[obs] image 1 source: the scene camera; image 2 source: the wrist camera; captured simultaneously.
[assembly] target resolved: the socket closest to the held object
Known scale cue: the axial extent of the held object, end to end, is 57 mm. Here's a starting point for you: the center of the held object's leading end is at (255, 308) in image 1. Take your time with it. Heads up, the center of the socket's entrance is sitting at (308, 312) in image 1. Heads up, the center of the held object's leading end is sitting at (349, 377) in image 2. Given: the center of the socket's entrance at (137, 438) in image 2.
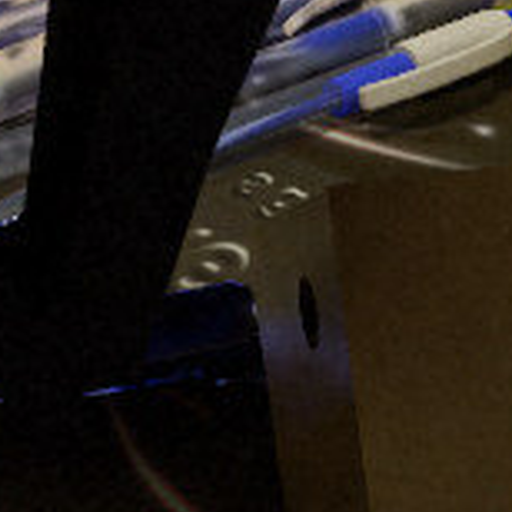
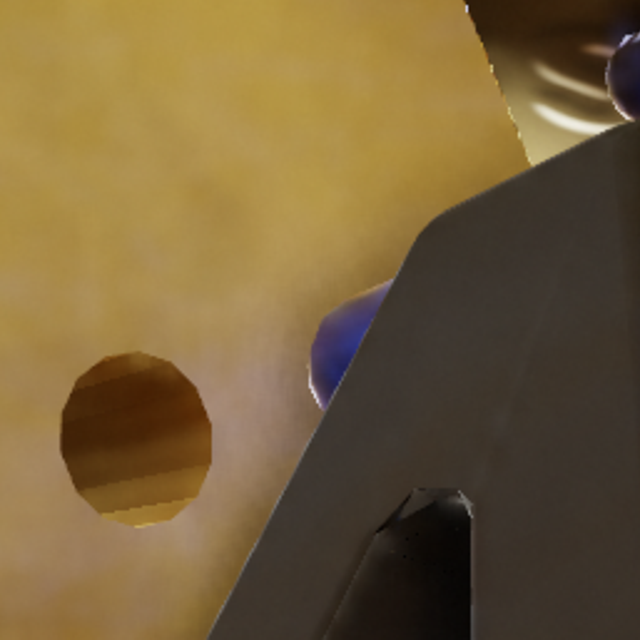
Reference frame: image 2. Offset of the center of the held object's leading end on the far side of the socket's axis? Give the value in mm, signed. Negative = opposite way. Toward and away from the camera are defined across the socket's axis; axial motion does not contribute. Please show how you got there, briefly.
Image 2: leading end at (349, 377), socket at (137, 438)
Image 1: leading end at (255, 308), socket at (308, 312)
Let g be the gap along the axis, d the offset away from image 2's camera, and s the offset downward in image 2
s ≈ -0.5 mm
In image 2 it looks 10.6 mm out along the axis: 0.47 g + 0.88 d = 10.6
In image 1 it looks 5.9 mm out along the axis: 0.97 g + 0.22 d - 0.04 s = 5.9
Solving: g = 3.8 mm, d = 10.0 mm
Answer: 10.0
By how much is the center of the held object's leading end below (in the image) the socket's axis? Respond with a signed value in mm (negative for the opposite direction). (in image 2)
-0.5
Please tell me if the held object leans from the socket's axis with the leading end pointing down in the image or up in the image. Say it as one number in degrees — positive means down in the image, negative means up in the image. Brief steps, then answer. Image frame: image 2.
Leading end at (349, 377)
10 mm back along its center line: (472, 329)
If it were straight, that would be at (471, 347)
The difference has a component of 17.5 px up in the image
At about 22.73 px/mm, that's 17.5 / 22.73 = 0.8 mm
Its rear end leans asin(0.8 / 10) = 5° that way, so its leading end points down in the image
Answer: 5
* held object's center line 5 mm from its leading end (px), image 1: (212, 317)
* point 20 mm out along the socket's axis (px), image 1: (122, 337)
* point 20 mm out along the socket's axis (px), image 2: (372, 382)
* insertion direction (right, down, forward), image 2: [-0.53, 0.26, 0.81]
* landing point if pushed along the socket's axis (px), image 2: (308, 387)
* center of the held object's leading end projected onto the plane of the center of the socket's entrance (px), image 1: (287, 303)
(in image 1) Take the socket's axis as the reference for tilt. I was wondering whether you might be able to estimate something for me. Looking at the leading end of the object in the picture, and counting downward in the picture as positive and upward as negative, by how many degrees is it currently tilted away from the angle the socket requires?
-4°
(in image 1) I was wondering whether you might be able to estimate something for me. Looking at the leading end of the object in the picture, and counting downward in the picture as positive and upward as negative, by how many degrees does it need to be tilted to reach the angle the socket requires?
+4°
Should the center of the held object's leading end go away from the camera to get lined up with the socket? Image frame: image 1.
no
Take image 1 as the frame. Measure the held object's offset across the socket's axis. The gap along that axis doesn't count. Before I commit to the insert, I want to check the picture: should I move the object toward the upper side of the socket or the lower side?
Move it toward the lower side in the picture.
